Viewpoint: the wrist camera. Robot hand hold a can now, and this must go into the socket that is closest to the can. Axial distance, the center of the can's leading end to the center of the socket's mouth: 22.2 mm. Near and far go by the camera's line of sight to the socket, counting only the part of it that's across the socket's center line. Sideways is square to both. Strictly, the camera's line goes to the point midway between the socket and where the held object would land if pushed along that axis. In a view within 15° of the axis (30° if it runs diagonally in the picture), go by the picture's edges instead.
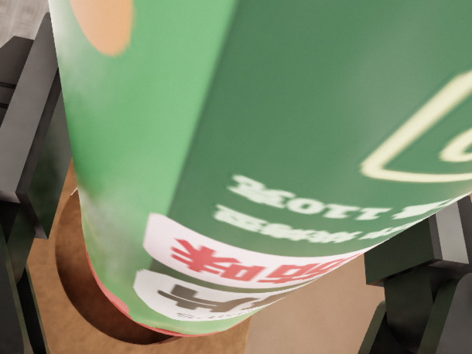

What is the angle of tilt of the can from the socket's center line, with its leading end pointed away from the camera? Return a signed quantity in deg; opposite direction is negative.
11
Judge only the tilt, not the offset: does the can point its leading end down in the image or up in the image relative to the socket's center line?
down
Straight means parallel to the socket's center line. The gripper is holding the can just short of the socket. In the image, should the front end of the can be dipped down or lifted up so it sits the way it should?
up
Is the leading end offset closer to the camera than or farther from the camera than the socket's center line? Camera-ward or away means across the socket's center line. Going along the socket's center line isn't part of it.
farther
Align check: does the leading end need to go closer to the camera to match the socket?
yes
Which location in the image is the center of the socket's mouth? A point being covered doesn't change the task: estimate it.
(153, 244)
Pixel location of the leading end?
(189, 230)
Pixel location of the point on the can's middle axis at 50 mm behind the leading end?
(226, 158)
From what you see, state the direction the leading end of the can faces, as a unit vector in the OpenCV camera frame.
[-0.24, 0.46, 0.86]
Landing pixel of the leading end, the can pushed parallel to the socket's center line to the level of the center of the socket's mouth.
(164, 243)
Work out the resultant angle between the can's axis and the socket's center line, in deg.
17 degrees
